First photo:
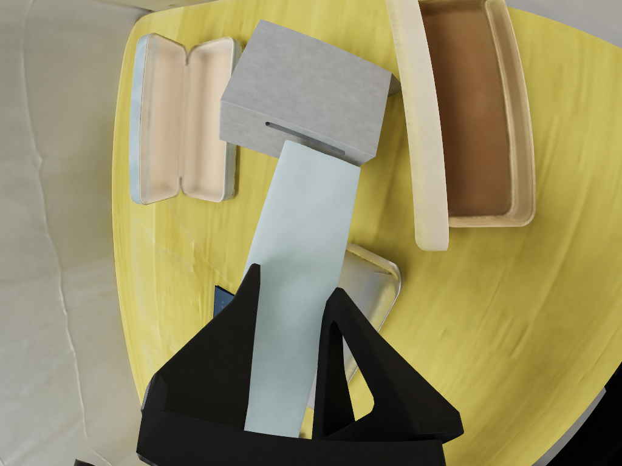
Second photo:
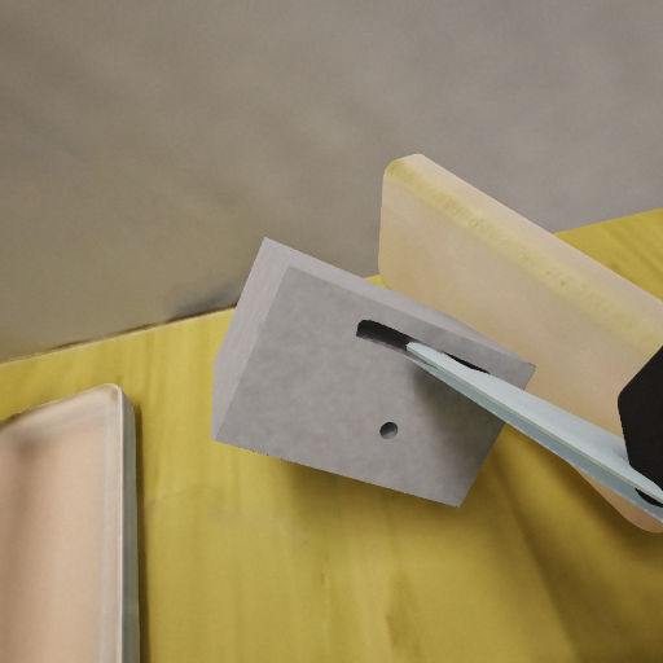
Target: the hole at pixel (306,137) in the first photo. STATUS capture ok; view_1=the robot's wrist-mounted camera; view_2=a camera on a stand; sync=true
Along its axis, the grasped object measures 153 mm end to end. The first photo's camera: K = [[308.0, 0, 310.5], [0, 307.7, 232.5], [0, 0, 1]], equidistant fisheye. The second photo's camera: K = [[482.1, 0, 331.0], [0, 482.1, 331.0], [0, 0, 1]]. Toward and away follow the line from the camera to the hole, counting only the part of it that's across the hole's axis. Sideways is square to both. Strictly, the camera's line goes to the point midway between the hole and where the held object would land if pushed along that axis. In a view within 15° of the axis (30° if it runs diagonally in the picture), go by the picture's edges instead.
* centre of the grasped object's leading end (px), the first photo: (325, 154)
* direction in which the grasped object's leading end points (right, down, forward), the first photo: [0.23, -0.94, 0.24]
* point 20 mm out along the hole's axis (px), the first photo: (296, 173)
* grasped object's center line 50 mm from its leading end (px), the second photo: (619, 453)
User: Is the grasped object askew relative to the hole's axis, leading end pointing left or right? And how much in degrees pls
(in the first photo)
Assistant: left, 0.9 degrees
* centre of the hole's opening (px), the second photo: (427, 352)
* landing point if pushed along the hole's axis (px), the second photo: (460, 365)
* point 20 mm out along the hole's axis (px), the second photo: (461, 381)
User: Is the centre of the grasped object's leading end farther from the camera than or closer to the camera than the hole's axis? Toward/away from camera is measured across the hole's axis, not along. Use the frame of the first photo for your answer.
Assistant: farther
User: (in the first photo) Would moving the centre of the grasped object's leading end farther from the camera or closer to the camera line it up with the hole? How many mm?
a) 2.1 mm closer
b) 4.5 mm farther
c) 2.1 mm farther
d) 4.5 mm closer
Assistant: a
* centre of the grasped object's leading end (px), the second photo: (469, 372)
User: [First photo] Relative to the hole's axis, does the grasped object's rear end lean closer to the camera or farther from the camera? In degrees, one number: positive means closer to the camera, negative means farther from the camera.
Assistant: 5.6
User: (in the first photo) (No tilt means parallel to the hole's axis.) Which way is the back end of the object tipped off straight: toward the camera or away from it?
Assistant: The back end is tipped toward the camera.
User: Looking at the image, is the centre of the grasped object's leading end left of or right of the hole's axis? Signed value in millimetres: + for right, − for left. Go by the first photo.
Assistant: 11.1
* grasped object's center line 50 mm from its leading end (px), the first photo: (301, 250)
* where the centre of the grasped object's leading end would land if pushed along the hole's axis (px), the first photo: (327, 145)
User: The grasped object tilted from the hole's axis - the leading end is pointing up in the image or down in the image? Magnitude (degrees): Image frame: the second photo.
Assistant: down, 5.4 degrees
